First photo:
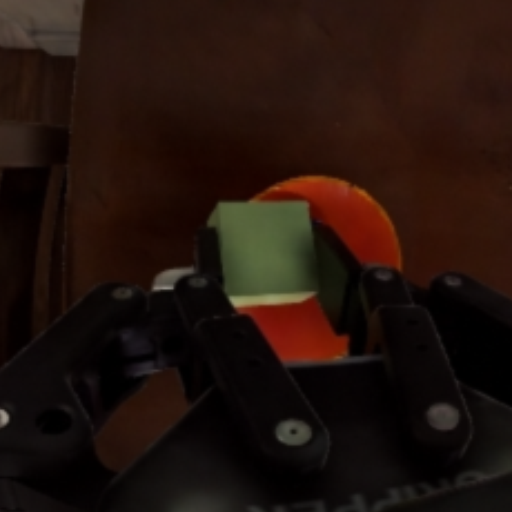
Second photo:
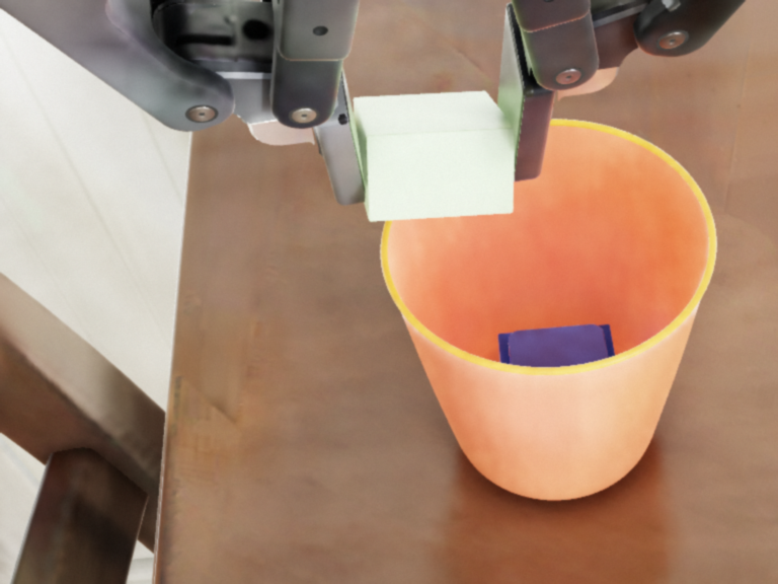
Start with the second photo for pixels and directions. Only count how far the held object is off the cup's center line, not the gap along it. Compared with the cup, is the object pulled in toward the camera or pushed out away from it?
Pushed out
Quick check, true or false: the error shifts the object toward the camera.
False
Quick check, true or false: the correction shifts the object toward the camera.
True
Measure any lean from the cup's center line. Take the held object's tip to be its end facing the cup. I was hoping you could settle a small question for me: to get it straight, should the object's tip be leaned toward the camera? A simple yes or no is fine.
No
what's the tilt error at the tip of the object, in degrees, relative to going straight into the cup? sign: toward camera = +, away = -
+28°
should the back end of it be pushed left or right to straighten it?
left
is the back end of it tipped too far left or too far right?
right
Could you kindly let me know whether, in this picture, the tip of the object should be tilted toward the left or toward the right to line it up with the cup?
The tip should be tilted toward the right.
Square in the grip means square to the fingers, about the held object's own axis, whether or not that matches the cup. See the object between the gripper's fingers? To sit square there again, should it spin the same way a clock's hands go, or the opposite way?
It should spin the same way as a clock's hands, by 4°.
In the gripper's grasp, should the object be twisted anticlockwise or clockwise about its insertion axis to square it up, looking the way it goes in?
Clockwise
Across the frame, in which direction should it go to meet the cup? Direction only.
right
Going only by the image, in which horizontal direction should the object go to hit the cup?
Rightward
